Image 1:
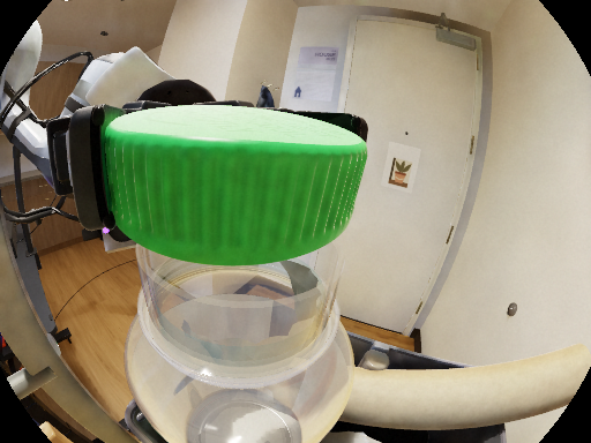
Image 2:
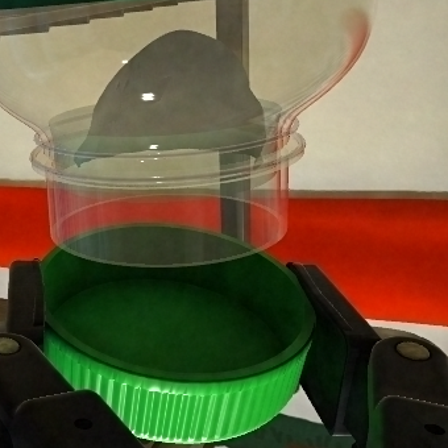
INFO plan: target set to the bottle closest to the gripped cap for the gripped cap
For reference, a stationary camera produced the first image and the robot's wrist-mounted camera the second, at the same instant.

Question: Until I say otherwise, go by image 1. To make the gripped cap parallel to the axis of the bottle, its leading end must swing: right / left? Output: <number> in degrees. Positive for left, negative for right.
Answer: 1
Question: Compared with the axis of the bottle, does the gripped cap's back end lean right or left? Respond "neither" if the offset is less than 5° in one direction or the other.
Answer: neither
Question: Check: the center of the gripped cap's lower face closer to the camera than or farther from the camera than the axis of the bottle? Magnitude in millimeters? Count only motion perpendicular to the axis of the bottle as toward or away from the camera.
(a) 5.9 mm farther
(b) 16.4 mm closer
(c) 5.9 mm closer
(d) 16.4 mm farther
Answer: a
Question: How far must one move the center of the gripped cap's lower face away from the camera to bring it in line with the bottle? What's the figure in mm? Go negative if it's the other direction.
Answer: -5.9
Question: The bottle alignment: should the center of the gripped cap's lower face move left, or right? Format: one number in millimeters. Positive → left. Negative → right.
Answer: -3.3
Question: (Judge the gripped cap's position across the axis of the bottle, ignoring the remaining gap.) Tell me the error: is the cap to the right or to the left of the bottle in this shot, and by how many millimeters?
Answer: To the left, 3.3 millimeters
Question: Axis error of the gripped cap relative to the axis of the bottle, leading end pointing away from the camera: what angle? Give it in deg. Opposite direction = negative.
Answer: 12
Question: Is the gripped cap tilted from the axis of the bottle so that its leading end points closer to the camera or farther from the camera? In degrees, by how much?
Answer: 12° farther
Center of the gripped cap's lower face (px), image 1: [232, 182]
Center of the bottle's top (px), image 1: [241, 237]
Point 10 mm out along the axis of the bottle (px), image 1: [244, 196]
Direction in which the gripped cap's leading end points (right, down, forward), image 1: [-0.18, 0.84, 0.51]
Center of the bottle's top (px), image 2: [165, 225]
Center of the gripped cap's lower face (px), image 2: [169, 288]
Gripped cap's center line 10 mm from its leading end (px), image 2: [164, 326]
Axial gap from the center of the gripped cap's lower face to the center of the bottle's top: 11.9 mm
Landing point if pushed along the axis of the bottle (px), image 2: [167, 236]
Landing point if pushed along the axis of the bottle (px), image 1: [228, 227]
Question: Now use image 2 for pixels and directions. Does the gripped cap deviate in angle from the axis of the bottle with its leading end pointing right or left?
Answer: Right
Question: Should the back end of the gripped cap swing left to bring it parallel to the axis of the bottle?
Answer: No
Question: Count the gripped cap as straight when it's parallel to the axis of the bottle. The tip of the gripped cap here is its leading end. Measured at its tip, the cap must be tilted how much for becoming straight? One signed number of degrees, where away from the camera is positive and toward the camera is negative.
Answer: +10°
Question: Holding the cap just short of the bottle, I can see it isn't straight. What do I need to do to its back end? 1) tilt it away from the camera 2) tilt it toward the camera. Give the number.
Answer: 2
